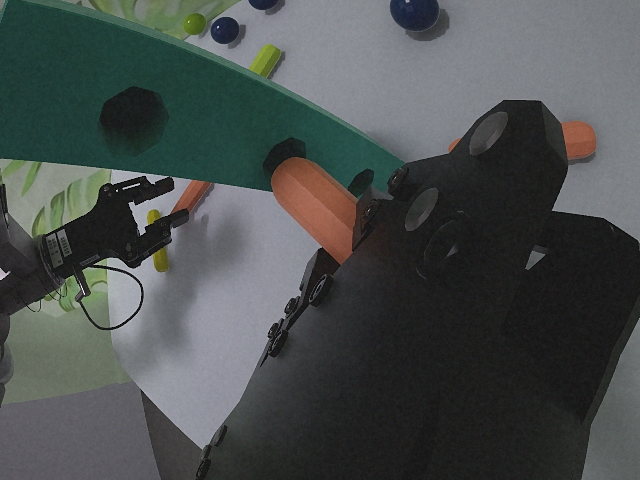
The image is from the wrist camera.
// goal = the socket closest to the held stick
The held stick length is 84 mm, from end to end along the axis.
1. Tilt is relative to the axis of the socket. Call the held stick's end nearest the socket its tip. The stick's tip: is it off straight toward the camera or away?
Toward, by 11°.
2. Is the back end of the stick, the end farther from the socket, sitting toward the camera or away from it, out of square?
Away from it
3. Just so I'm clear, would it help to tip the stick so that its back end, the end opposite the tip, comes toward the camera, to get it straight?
Yes
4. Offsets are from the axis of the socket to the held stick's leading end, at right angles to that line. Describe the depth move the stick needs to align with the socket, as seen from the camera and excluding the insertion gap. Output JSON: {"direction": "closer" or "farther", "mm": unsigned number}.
{"direction": "farther", "mm": 3.7}
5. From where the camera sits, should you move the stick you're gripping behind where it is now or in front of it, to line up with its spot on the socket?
Behind
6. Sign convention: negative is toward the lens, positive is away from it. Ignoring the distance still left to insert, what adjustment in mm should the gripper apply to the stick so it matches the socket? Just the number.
3.7
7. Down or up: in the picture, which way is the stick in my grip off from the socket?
down
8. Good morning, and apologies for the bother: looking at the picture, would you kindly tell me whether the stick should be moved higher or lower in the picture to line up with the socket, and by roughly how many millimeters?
Higher, by 3.2 mm
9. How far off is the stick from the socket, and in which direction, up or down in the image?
3.2 mm down
